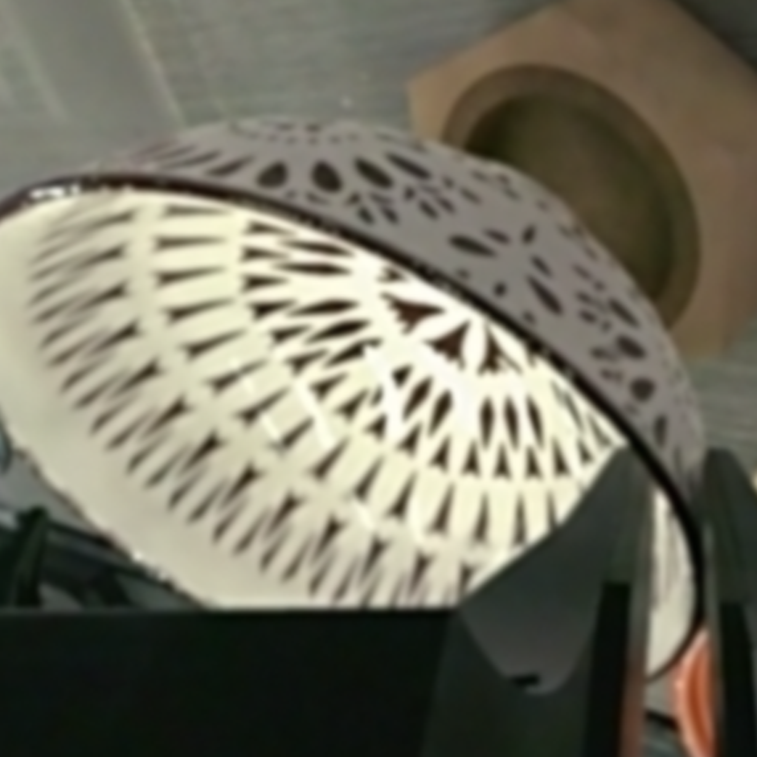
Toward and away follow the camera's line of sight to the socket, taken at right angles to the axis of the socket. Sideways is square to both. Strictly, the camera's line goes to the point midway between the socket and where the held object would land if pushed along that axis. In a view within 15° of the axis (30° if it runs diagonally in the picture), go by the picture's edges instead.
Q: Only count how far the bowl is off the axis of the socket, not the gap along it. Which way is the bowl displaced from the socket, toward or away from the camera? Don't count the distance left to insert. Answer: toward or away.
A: toward
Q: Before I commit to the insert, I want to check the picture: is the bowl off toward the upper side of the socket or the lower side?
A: It's off toward the upper side in the picture.
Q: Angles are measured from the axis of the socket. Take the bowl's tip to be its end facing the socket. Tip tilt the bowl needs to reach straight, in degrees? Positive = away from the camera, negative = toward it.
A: -3°
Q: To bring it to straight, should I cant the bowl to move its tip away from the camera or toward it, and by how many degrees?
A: Tip toward the camera, 3°
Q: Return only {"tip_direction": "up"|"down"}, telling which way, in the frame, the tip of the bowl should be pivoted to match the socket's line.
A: {"tip_direction": "down"}
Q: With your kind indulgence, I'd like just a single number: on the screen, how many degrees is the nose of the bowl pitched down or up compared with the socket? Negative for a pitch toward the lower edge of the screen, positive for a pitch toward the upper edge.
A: +15°
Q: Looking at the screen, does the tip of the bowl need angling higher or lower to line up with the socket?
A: Lower
